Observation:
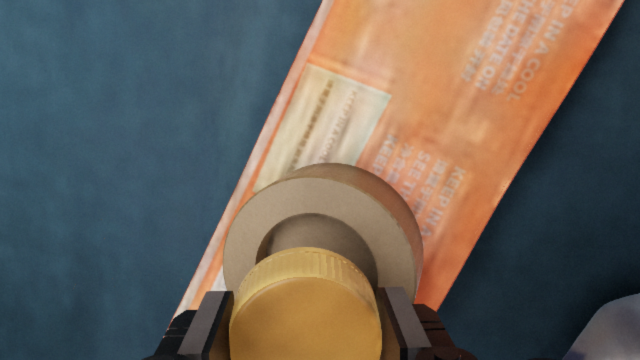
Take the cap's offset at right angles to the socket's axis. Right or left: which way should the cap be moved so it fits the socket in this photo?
left
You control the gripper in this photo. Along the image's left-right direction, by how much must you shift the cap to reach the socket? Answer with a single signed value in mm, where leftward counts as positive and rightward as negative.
+5.0 mm
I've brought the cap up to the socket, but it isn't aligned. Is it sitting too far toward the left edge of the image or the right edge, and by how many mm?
The right edge, 5.0 mm
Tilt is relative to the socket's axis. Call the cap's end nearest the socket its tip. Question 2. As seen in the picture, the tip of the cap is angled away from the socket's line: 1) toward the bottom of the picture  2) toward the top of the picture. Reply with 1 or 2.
2
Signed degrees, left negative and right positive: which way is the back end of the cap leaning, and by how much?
+16°
